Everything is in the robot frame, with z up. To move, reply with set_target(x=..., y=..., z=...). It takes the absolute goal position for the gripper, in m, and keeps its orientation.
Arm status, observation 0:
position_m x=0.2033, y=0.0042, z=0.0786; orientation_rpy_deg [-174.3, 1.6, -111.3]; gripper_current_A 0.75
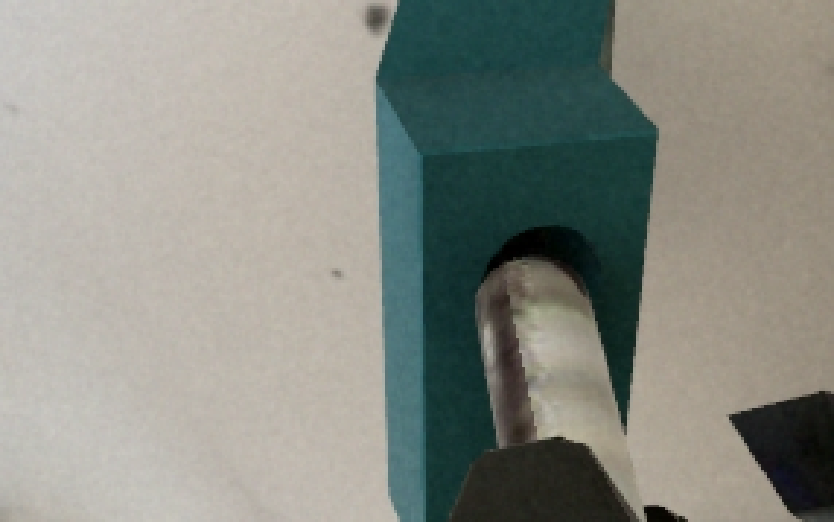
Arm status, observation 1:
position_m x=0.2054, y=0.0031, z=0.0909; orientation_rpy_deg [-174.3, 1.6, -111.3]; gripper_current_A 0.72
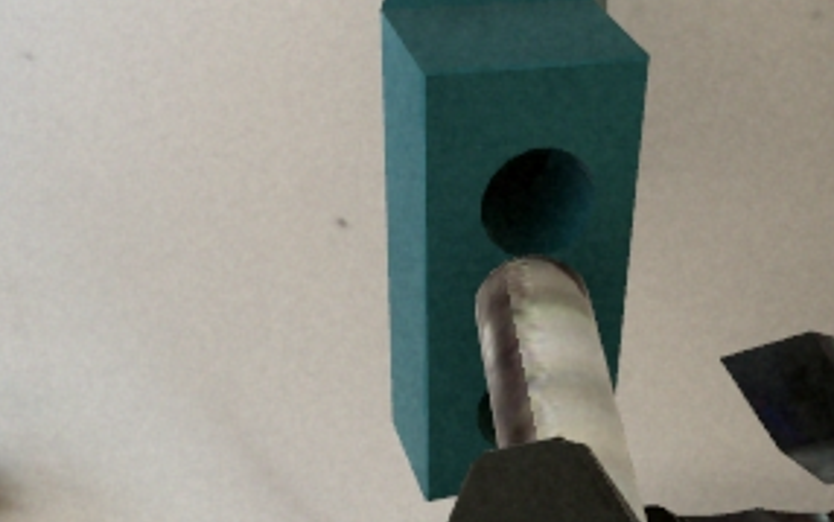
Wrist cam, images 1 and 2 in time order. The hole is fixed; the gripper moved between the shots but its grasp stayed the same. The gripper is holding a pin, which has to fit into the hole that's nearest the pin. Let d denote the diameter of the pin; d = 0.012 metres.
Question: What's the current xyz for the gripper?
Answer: x=0.2054, y=0.0031, z=0.0909
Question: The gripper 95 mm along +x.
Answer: set_target(x=0.3004, y=0.0031, z=0.0909)
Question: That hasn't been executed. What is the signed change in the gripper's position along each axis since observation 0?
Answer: x=0.0021, y=-0.0011, z=0.0123
